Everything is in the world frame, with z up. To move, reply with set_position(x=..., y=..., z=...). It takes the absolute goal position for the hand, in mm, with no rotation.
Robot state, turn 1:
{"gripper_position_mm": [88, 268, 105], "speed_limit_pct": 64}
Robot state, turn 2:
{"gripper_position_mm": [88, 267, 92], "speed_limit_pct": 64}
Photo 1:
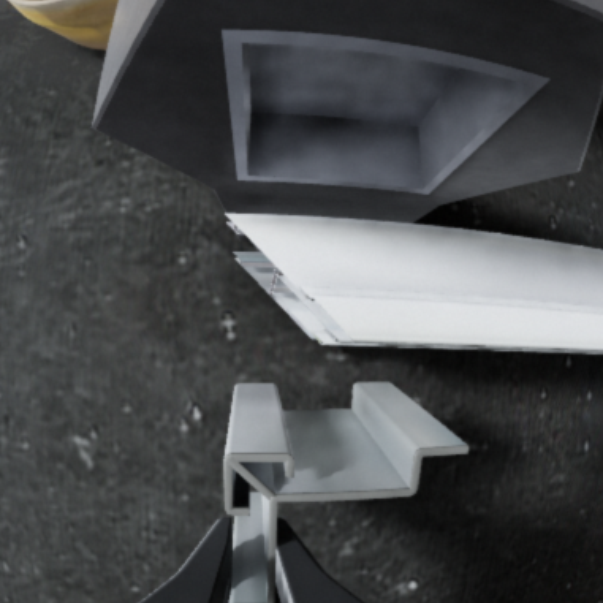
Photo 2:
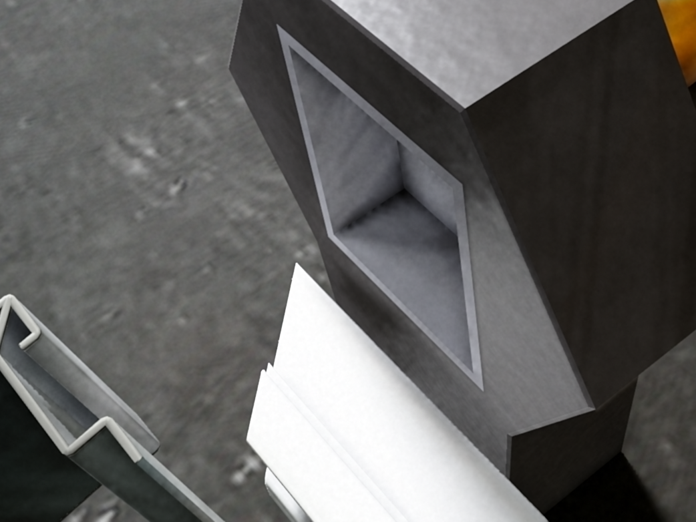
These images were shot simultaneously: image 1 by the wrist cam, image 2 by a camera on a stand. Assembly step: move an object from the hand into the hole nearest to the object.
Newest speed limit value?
64%
